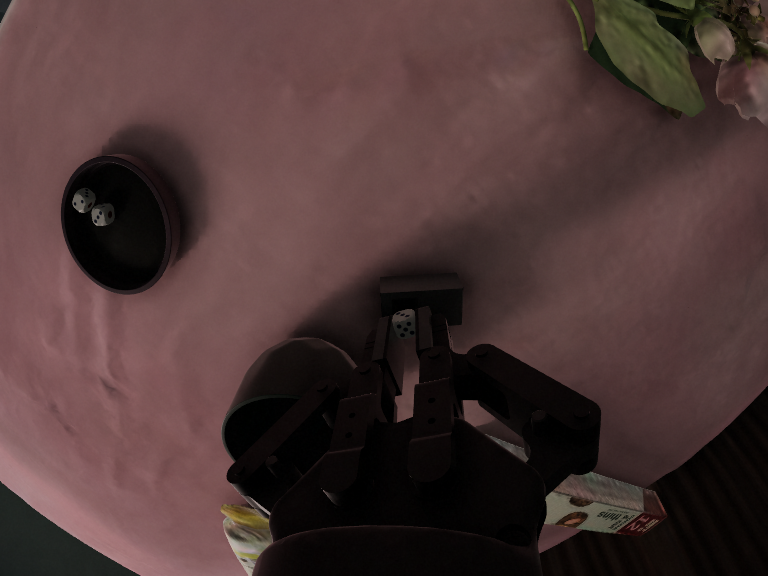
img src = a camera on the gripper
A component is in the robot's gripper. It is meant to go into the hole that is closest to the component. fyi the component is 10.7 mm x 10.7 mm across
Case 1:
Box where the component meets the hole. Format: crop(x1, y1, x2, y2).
crop(350, 270, 450, 370)
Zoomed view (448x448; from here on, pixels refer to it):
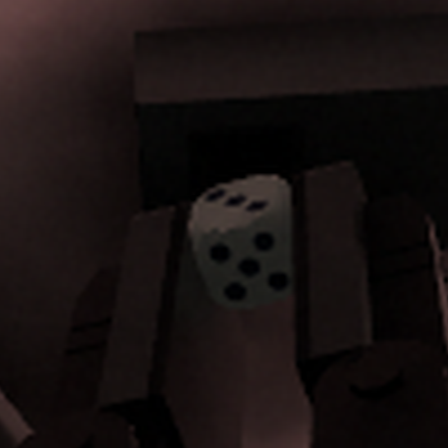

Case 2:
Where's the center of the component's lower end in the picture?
x=253, y=217

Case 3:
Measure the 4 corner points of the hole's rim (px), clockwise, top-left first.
x=195, y=136, x=297, y=130, x=298, y=218, x=200, y=224

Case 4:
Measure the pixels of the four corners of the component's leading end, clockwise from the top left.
x=192, y=189, x=284, y=164, x=313, y=245, x=222, y=268

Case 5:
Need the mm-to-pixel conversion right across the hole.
8.6

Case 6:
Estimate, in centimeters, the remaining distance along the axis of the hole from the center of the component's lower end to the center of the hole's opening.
0.85 cm

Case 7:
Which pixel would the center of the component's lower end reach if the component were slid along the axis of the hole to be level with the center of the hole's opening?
x=247, y=180

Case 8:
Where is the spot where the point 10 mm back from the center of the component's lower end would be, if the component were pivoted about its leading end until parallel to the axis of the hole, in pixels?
x=260, y=265

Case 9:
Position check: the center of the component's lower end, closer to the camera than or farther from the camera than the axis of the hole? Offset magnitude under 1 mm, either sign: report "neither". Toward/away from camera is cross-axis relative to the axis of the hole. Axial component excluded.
neither

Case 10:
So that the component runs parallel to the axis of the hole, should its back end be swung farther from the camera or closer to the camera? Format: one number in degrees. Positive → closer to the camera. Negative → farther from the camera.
-2

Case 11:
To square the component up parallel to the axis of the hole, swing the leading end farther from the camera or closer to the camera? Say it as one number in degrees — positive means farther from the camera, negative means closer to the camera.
-2

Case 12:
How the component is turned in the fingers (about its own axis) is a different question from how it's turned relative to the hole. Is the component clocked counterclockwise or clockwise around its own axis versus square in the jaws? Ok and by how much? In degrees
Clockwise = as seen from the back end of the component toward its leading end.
Counterclockwise, 1°

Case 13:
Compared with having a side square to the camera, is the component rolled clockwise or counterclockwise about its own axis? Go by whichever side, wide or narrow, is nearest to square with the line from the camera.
Counterclockwise

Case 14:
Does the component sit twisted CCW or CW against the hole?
It sits twisted 17° CCW.

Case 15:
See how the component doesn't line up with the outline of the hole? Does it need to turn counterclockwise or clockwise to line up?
clockwise

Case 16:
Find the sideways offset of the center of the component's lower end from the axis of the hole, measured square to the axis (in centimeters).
0.03 cm
